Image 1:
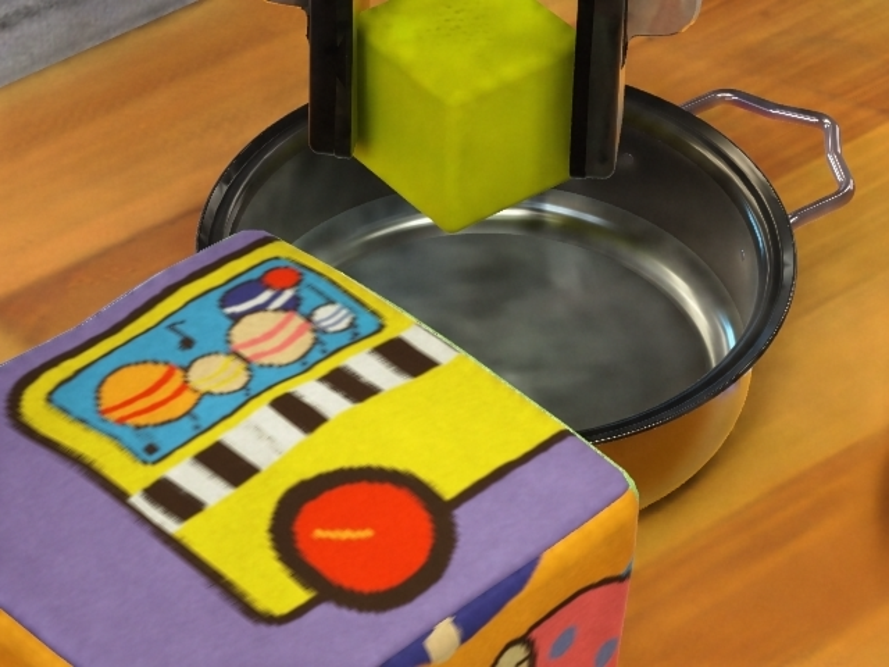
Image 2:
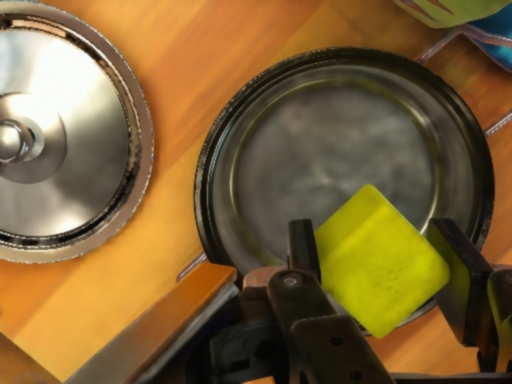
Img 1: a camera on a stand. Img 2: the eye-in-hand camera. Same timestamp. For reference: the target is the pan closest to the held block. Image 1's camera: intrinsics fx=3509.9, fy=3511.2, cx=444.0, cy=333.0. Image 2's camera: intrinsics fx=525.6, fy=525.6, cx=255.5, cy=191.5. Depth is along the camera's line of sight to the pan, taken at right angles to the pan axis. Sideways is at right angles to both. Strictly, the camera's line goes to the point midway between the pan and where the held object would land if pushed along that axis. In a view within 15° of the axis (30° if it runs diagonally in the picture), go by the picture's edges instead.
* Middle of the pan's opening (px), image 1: [496, 244]
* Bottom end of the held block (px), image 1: [465, 166]
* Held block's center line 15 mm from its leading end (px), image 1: [466, 94]
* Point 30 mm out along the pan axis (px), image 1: [500, 102]
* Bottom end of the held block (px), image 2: [365, 241]
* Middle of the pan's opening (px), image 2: [342, 201]
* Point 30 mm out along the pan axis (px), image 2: [356, 226]
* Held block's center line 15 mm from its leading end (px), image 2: [373, 257]
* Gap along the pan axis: 6 mm
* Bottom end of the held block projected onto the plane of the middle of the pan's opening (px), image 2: [362, 235]
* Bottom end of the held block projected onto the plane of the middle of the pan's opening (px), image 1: [464, 195]
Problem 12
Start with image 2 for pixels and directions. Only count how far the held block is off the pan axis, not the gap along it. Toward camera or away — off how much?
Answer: 14 mm away from the camera.
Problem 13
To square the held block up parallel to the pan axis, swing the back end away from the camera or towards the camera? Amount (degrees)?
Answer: 1° towards
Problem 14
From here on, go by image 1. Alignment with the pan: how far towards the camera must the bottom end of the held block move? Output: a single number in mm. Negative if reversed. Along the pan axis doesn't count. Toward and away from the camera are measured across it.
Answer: +13
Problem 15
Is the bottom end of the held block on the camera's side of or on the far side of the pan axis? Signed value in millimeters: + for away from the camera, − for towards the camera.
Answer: +13
